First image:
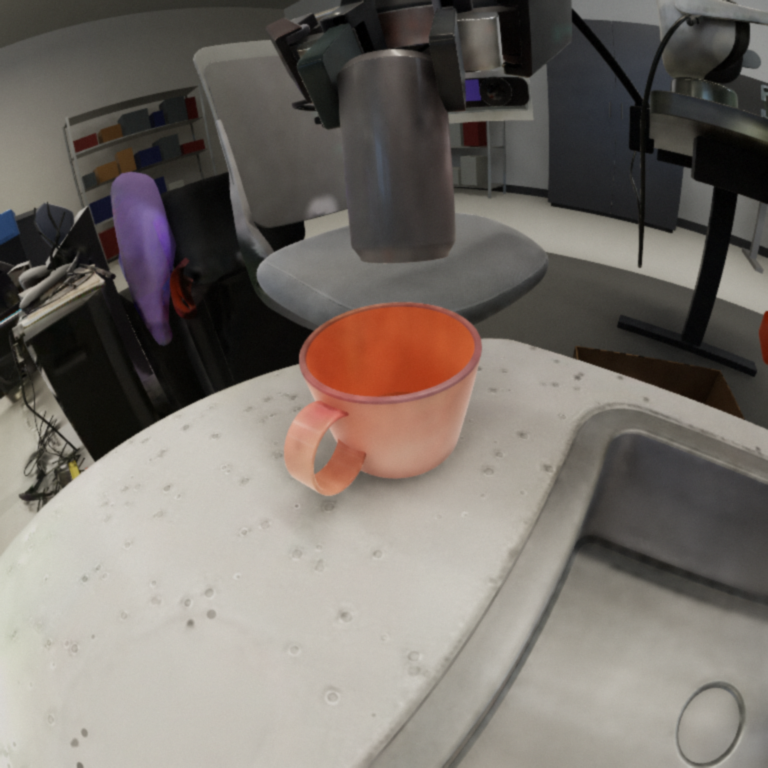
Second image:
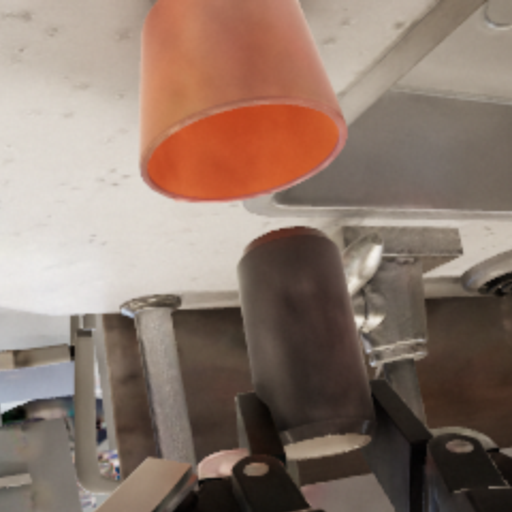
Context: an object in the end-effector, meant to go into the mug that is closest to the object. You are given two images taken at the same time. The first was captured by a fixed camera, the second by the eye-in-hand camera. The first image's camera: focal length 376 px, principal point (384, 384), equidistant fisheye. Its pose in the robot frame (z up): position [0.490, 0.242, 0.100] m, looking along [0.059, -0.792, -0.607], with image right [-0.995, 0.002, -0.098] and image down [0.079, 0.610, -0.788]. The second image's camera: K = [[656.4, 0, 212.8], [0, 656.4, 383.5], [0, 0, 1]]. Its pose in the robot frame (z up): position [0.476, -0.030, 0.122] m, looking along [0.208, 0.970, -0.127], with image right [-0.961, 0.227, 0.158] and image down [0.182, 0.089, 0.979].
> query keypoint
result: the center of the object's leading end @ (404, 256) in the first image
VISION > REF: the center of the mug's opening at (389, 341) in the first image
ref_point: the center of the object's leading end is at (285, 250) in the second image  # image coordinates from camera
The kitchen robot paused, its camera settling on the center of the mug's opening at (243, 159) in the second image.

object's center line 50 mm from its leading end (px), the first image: (390, 80)
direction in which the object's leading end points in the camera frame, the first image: [0.08, 0.89, 0.44]
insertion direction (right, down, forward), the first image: [0.10, 0.79, 0.61]
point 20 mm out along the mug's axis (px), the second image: (255, 229)
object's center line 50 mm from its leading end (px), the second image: (318, 429)
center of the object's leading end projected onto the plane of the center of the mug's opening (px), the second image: (268, 155)
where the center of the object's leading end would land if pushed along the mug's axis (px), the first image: (411, 341)

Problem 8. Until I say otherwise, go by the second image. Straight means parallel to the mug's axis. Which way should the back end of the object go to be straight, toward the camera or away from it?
Away from the camera, by 11°.

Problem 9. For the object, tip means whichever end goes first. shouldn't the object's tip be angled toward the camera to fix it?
yes

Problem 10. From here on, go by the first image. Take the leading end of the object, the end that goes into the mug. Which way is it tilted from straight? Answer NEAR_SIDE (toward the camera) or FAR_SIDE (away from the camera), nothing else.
NEAR_SIDE

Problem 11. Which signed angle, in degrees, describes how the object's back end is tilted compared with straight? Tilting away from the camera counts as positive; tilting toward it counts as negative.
+11°

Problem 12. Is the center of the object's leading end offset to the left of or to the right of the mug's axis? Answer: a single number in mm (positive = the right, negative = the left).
+7
